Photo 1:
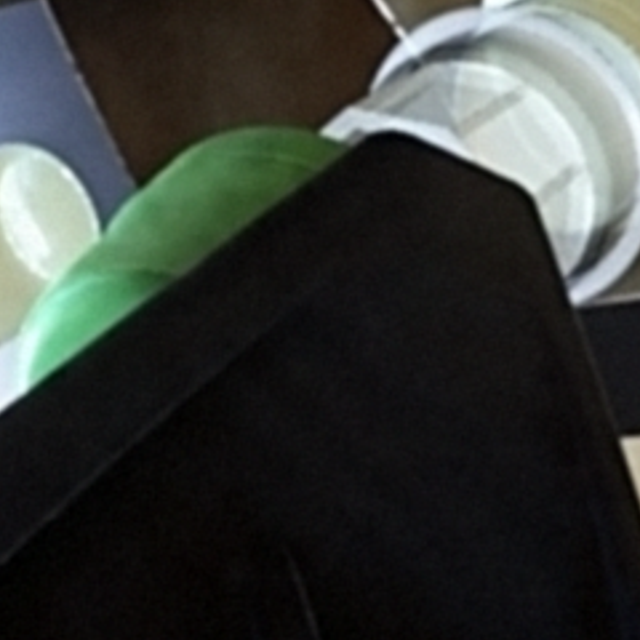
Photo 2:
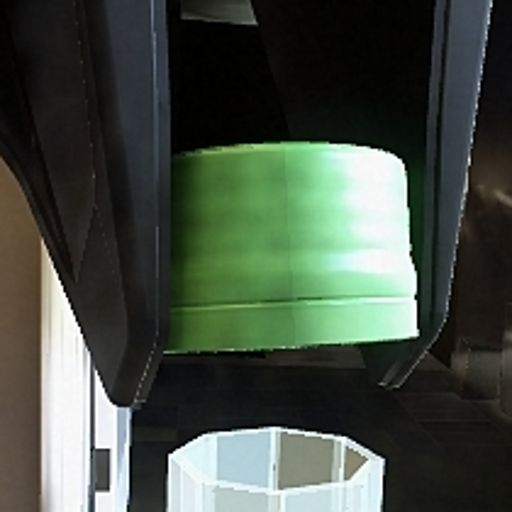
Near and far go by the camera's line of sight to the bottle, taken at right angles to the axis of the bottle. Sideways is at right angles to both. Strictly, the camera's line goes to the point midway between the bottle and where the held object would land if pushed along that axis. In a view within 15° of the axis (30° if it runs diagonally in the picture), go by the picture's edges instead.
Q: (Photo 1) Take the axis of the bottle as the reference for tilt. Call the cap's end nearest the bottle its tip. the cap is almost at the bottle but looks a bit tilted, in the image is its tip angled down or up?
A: its tip is angled up.
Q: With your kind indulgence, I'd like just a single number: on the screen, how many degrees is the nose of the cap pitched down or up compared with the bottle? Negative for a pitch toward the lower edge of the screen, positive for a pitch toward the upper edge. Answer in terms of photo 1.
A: +11°
